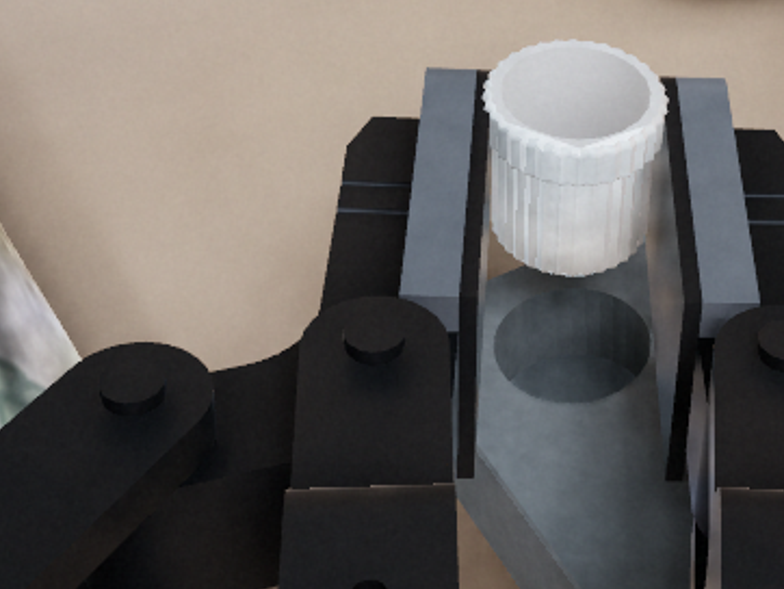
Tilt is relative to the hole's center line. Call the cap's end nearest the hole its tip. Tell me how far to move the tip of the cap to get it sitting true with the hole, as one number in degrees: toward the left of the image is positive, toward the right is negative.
-3.9°
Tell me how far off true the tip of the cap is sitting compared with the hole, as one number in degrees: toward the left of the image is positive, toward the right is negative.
3.9°
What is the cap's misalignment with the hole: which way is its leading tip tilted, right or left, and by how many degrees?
Left, 3.9 degrees
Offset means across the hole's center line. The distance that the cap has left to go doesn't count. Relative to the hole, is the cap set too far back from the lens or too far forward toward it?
Too far forward toward the lens, 2 mm.
